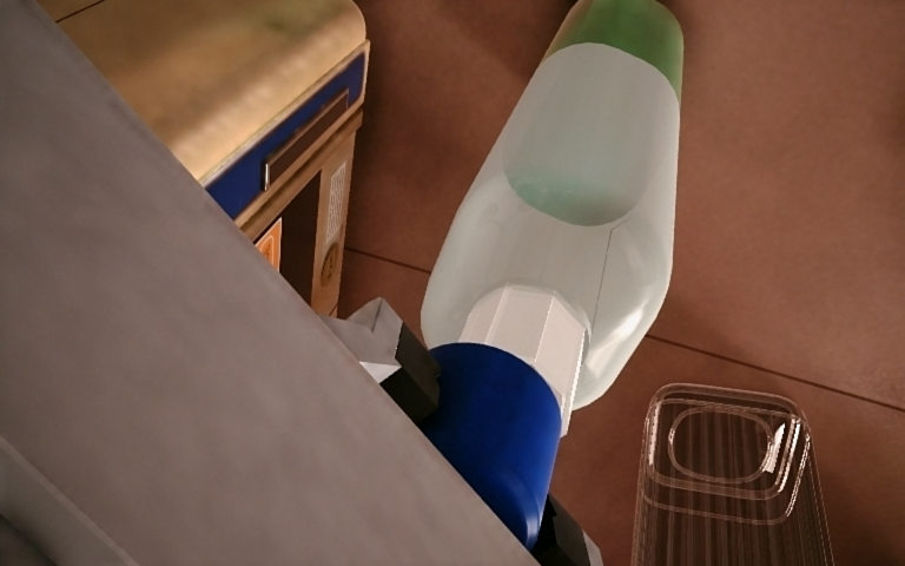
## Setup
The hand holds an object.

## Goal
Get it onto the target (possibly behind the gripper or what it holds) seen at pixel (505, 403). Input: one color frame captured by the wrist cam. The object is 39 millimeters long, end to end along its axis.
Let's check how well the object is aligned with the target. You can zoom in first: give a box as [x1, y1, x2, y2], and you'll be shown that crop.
[360, 230, 620, 490]
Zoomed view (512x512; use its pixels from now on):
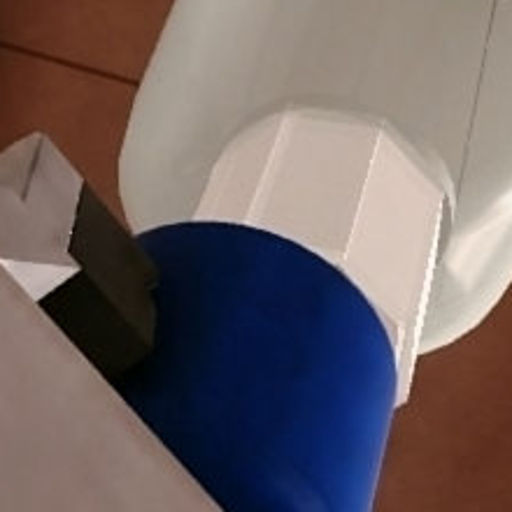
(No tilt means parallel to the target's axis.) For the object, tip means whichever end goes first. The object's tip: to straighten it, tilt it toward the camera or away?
Toward, by 2°.
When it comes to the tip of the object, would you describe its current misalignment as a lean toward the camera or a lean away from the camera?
Away
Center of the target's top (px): [286, 340]
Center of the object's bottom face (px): [233, 354]
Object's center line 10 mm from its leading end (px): [204, 431]
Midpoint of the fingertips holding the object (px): [183, 420]
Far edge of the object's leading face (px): [196, 467]
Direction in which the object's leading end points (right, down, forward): [0.26, -0.49, 0.83]
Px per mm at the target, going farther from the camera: 8.4
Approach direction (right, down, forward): [0.26, -0.53, 0.81]
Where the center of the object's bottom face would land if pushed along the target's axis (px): [241, 330]
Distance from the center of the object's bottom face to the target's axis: 4.1 mm
